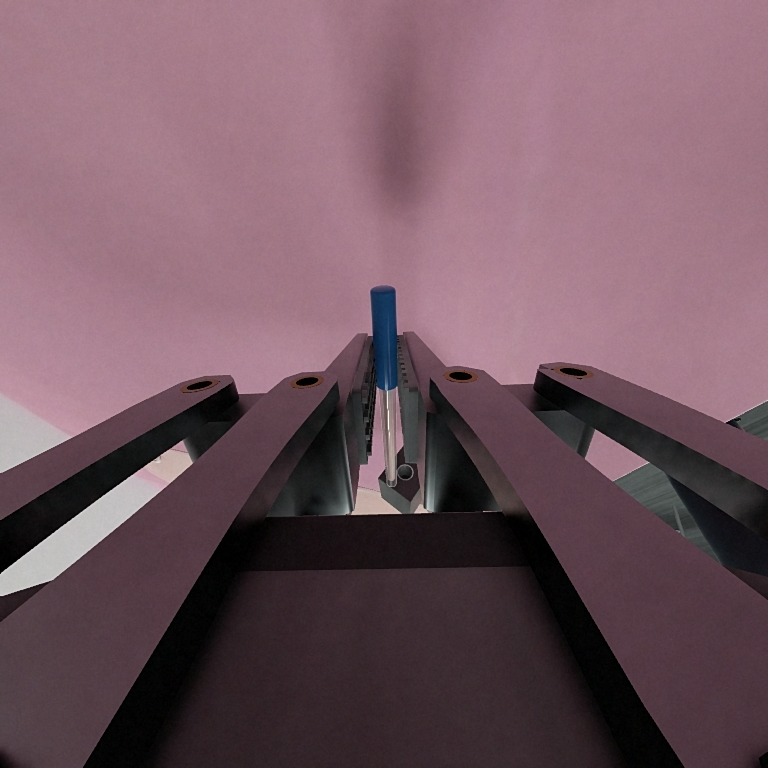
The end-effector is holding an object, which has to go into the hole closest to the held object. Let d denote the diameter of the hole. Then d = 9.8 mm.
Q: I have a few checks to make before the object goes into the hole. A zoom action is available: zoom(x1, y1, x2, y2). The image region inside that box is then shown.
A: zoom(360, 430, 460, 530)
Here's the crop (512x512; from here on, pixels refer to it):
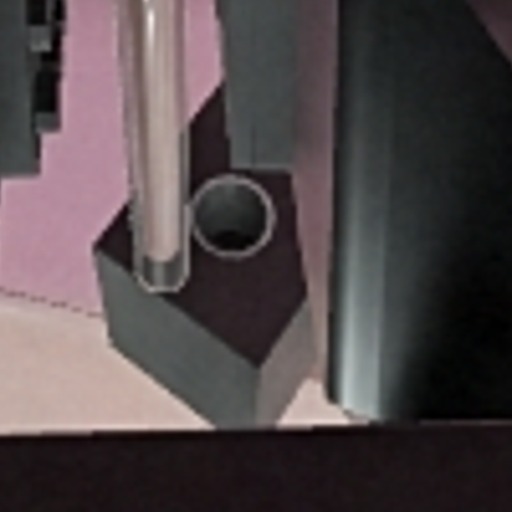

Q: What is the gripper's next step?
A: Swing the object's tail end 7 deg to the near side, pivoting on its leading end. Shift the object 9.3 mm right and 8.0 mm to the far side. Then guide it straight in.

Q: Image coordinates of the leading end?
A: [162, 271]

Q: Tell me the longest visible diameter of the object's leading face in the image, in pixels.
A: 53

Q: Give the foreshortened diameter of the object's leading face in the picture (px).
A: 50

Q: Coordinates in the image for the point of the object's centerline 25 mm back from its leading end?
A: [157, 157]

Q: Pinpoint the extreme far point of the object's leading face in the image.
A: [162, 246]

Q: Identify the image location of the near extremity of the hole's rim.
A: [233, 252]

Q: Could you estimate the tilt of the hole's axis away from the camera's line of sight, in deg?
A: 24

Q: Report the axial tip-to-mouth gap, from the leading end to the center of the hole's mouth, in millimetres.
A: 2.3

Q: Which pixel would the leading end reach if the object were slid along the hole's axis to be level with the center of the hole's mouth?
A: [163, 278]

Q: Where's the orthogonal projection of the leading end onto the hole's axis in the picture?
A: [231, 208]

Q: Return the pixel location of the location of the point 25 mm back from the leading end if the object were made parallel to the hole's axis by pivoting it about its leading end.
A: [154, 181]
